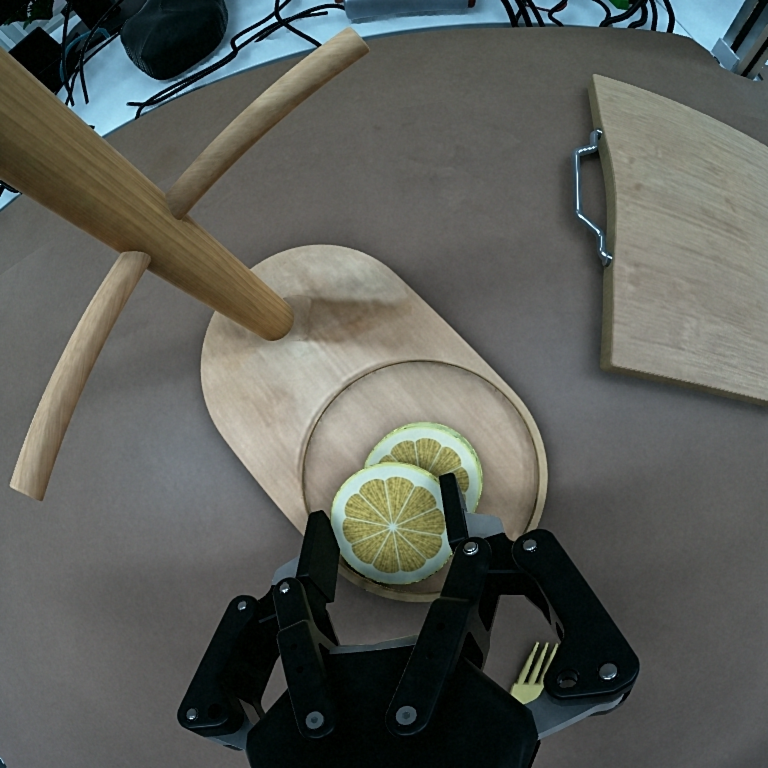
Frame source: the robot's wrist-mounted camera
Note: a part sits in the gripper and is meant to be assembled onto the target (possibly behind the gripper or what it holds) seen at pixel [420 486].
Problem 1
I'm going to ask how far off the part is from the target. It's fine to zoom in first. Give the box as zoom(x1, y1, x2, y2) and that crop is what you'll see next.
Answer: zoom(260, 360, 600, 700)
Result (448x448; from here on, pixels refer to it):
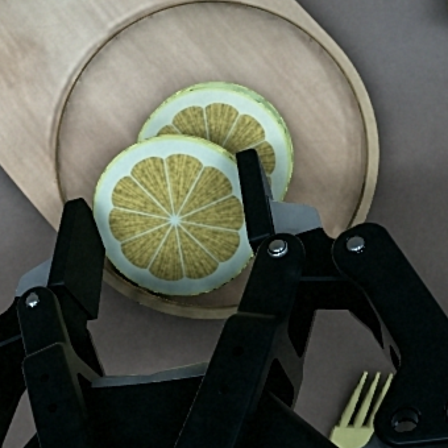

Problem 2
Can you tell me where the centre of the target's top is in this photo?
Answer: (211,166)

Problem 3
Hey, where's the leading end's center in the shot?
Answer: (176,216)

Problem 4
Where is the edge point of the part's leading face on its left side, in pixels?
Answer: (95,211)

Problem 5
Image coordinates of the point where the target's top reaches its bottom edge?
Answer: (211,243)

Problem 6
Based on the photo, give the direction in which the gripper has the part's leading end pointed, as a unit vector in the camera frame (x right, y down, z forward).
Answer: [0.20, 0.02, 0.98]

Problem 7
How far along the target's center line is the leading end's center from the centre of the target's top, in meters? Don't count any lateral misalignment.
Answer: Can't tell exactly when looking along the axis: probably 0.0000 to 0.0190 m. A look from the side would help.

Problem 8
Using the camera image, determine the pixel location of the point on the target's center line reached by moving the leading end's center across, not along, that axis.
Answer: (211,171)

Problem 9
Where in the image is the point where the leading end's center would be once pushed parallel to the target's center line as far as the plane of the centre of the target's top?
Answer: (179,208)

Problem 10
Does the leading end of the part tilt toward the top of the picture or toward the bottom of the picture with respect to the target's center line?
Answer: Up

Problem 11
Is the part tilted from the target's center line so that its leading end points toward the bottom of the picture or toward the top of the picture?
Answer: Up

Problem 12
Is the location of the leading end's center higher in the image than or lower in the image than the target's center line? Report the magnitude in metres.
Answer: Lower, 0.0159 m

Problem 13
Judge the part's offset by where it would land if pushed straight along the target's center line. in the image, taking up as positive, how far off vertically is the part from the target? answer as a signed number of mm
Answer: -15.9 mm
